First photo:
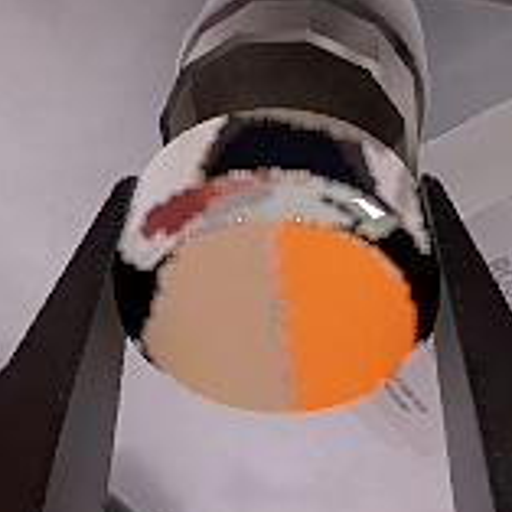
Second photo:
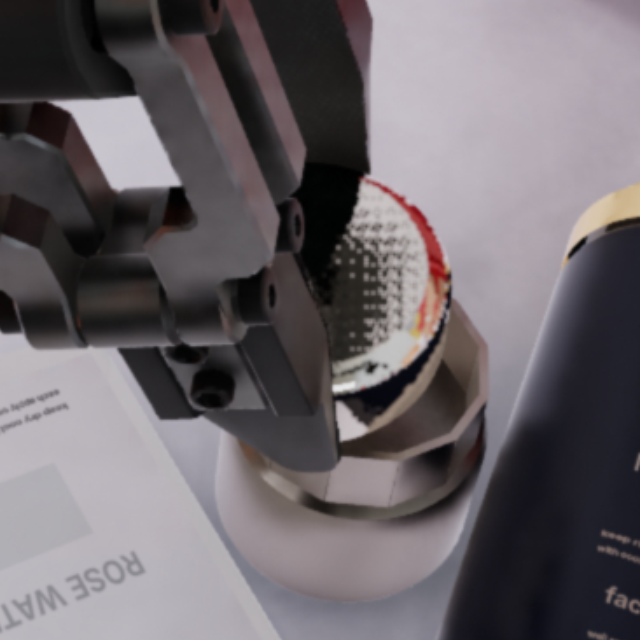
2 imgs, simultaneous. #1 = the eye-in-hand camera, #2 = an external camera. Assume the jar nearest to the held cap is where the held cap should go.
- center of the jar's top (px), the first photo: (286, 149)
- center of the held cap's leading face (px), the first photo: (276, 231)
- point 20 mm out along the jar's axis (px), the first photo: (262, 249)
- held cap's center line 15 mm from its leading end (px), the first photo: (274, 324)
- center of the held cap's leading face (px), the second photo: (307, 322)
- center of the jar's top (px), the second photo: (370, 359)
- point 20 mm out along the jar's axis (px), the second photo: (389, 272)
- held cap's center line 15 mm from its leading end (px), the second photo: (309, 264)
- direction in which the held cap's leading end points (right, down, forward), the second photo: [-0.10, 0.55, 0.83]
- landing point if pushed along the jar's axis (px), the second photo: (303, 344)
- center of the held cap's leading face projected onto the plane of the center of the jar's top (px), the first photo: (281, 208)

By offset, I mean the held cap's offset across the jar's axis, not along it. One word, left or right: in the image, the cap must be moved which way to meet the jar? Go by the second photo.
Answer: right

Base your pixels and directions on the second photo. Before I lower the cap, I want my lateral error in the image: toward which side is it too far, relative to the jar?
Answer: The left.

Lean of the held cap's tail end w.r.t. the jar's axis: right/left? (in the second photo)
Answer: left

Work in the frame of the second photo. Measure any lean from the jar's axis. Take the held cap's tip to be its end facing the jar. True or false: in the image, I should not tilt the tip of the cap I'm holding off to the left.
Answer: False

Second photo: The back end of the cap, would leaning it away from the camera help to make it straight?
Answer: Yes

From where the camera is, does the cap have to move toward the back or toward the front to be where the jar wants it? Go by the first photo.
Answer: front

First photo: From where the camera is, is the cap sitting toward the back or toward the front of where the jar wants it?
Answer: back
